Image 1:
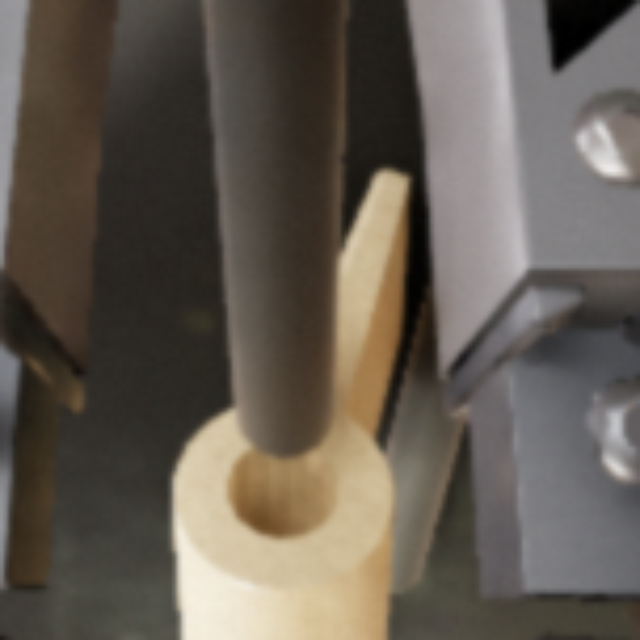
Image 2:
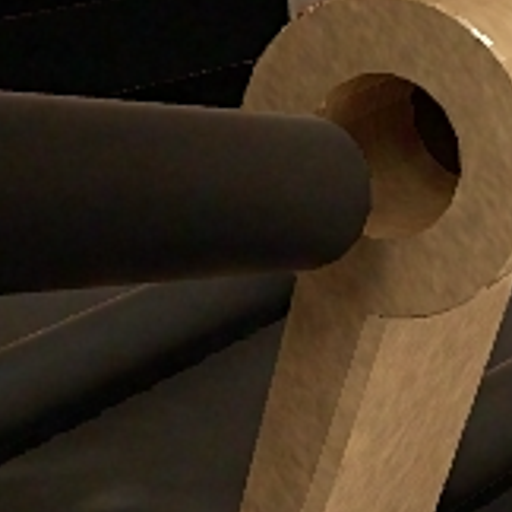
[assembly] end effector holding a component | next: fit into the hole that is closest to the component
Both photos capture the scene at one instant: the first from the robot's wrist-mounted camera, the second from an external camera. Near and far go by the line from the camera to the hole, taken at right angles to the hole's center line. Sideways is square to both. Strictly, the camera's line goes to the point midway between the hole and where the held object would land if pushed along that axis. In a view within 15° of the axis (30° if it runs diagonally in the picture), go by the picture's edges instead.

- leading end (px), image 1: [284, 416]
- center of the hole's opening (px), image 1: [283, 487]
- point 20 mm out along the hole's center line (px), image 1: [282, 390]
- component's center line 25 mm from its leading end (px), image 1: [282, 319]
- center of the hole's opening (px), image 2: [382, 156]
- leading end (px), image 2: [311, 192]
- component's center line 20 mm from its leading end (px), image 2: [204, 192]
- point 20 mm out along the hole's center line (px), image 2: [286, 203]
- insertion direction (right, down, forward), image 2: [0.37, -0.09, 0.92]
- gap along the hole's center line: 14.6 mm
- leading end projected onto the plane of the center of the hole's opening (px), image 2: [379, 158]
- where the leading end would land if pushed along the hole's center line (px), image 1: [285, 485]
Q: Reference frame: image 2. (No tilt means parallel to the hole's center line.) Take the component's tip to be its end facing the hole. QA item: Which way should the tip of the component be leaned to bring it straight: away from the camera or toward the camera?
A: The tip should be leaned 6° toward the camera.
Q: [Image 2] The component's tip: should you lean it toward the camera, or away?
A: toward
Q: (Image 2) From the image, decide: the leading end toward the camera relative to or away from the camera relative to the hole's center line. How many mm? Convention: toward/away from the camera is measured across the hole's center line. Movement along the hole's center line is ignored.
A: away, 0.3 mm
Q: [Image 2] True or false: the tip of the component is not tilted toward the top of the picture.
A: True
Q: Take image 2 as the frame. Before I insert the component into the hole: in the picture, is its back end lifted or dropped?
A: Lifted
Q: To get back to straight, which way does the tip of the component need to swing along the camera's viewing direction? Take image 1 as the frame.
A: Toward the camera
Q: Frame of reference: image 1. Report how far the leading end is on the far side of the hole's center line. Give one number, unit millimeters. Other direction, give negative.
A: 0.2
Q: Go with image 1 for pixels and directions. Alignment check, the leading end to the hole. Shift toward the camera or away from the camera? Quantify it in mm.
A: toward, 0.2 mm
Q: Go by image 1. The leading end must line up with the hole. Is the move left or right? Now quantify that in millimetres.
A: left, 0.3 mm
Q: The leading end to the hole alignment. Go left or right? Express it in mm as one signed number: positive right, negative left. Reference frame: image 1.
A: -0.3
